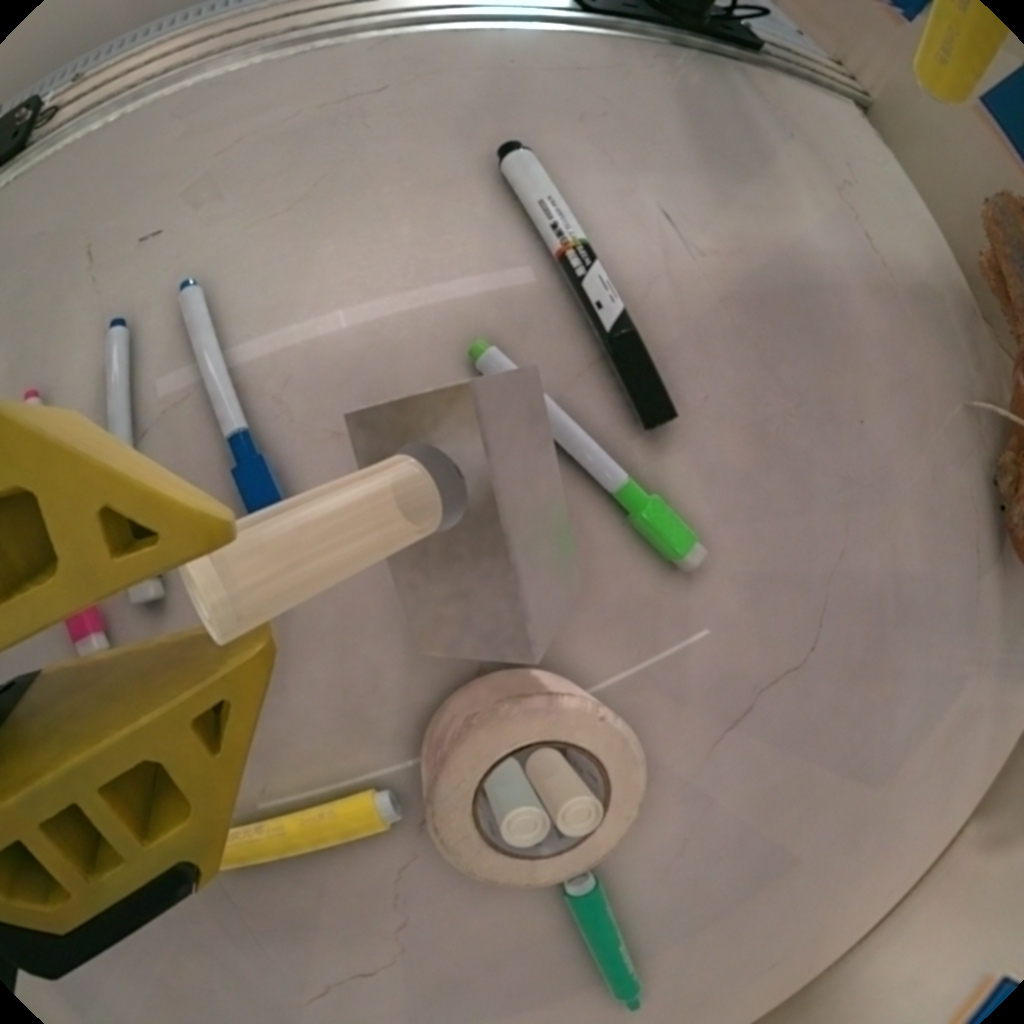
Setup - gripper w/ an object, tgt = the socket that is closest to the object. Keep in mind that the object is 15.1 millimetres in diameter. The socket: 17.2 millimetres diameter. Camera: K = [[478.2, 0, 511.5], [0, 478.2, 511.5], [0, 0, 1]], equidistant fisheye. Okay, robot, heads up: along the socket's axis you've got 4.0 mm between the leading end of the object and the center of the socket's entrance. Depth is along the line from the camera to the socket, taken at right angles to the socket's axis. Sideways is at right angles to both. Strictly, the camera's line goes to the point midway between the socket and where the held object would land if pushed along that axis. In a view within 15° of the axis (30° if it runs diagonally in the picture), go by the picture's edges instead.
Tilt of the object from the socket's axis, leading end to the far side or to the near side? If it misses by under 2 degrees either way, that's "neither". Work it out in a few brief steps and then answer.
If it were straight, the object would be seen about 40° from end-on
It's seen about 55° from end-on
Its rear end leans 55 - 40 = 15° to the far side, so its leading end points to the near side
Answer: Near side
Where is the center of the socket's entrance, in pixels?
[425, 488]
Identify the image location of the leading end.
[412, 495]
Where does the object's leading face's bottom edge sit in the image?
[431, 534]
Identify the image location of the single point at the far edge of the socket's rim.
[395, 506]
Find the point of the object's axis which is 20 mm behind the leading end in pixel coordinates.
[316, 539]
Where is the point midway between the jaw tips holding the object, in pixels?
[267, 568]
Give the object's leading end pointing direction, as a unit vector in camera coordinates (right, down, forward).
[0.62, -0.36, 0.70]
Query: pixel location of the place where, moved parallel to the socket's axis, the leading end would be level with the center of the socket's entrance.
[424, 488]
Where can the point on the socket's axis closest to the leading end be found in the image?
[413, 495]
